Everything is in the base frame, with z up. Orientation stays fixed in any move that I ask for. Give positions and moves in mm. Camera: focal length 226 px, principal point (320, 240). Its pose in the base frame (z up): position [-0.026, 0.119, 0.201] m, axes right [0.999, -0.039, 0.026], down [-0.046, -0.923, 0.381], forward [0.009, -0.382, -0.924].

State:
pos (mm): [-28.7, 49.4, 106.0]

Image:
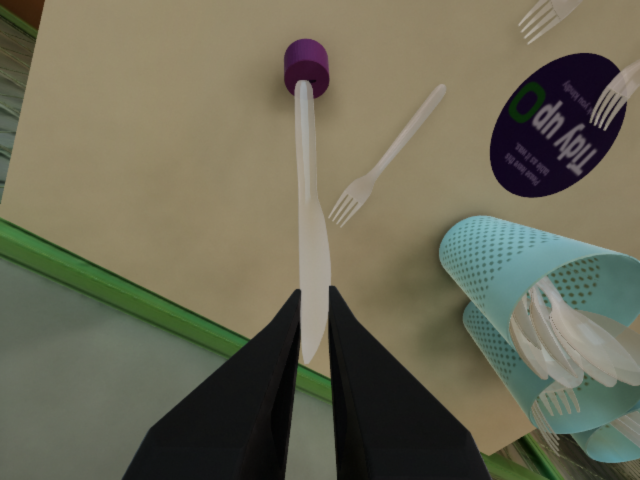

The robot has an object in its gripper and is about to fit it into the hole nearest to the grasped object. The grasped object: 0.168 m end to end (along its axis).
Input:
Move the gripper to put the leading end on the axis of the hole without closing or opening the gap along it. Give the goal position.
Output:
[-26.3, 46.2, 101.1]
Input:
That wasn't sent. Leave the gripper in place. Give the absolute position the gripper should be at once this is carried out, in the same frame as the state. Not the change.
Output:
[-28.7, 49.4, 106.0]
